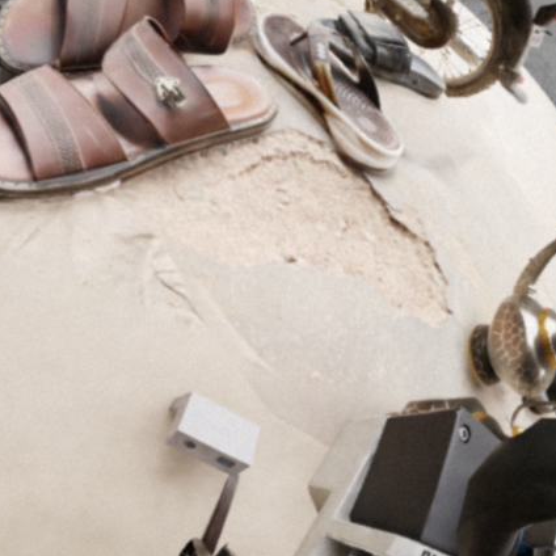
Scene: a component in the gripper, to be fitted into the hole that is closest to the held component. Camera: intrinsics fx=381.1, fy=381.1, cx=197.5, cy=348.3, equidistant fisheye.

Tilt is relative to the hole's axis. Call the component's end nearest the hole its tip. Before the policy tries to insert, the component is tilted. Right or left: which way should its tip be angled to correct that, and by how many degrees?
Left, 5 degrees

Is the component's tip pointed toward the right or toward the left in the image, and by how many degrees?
Toward the right, 5°

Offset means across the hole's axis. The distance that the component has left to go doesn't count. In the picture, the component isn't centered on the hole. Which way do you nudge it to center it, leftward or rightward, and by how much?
Leftward, 7 mm

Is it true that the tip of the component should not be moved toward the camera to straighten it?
Yes

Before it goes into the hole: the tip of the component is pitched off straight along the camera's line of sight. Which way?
Toward the lens

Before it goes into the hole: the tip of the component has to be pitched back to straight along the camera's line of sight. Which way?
Away from the lens
